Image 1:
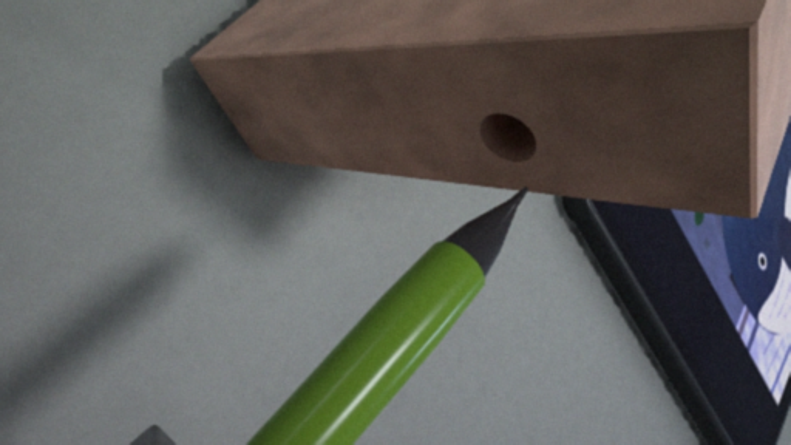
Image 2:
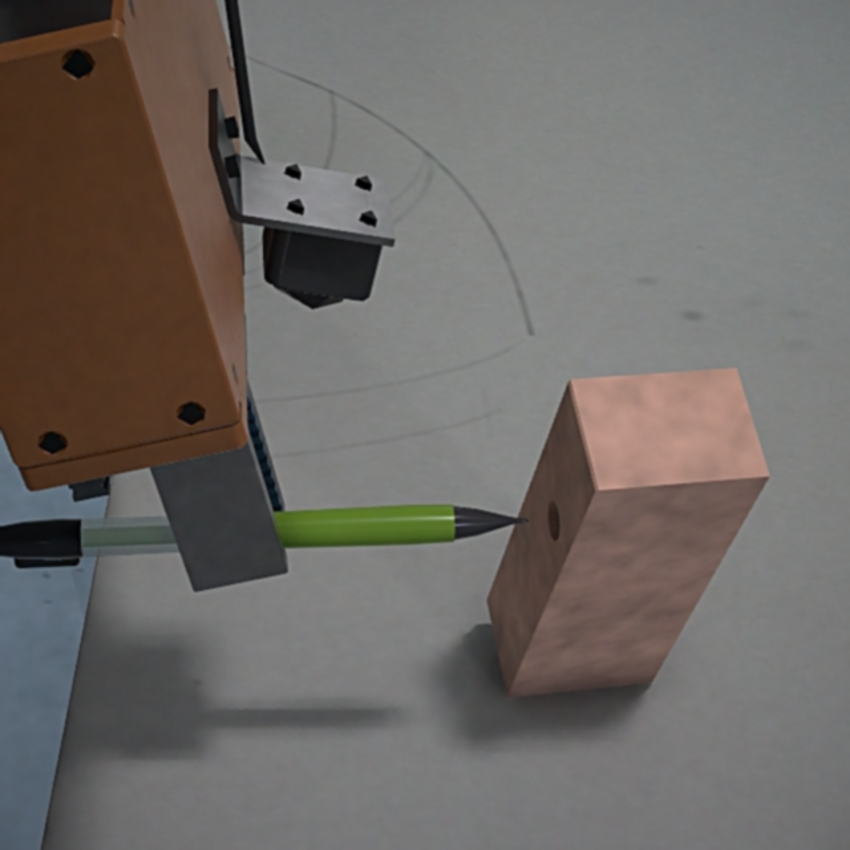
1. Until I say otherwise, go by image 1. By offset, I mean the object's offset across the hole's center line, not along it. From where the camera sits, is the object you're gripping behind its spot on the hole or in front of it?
In front
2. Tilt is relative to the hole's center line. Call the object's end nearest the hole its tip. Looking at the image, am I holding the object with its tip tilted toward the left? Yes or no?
No
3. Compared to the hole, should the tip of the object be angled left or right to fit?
Left.
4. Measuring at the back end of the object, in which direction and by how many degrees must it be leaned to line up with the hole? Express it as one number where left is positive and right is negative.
-8°
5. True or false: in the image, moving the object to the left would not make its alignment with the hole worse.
True
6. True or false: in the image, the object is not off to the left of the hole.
True
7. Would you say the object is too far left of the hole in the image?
No
